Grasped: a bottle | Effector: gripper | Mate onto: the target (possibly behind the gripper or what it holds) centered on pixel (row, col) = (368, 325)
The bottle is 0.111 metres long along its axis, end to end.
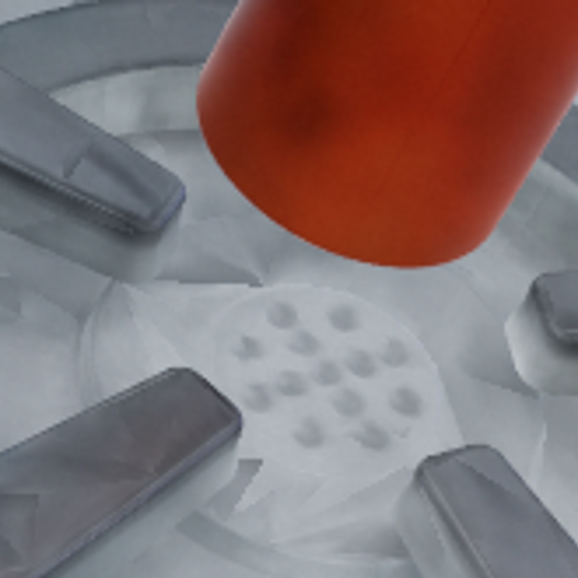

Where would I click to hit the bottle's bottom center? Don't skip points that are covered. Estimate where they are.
(345, 154)

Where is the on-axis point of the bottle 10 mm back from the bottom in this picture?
(382, 86)

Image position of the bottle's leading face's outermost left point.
(196, 81)

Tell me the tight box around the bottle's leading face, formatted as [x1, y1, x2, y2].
[192, 38, 496, 275]

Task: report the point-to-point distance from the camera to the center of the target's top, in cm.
41.2 cm

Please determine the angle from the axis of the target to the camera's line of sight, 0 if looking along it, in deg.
45°

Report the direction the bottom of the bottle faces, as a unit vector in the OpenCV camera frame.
[-0.36, 0.61, 0.70]

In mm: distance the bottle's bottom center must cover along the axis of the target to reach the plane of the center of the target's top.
39.4 mm

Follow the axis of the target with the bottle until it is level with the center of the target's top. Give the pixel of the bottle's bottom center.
(258, 396)

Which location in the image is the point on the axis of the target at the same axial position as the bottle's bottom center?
(416, 128)

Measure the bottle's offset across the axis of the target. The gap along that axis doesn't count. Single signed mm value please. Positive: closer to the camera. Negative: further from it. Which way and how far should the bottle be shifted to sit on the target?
-8.0

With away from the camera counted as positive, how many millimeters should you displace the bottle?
8.0 mm

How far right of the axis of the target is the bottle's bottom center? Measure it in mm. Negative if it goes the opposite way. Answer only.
-6.2

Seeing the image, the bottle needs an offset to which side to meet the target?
The right

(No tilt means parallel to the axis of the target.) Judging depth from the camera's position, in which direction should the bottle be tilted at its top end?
Toward the camera's position

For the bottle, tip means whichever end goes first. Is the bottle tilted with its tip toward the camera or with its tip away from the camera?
It's tilted 5° with its tip toward the camera.

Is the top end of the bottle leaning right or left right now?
Right

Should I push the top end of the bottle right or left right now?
Left
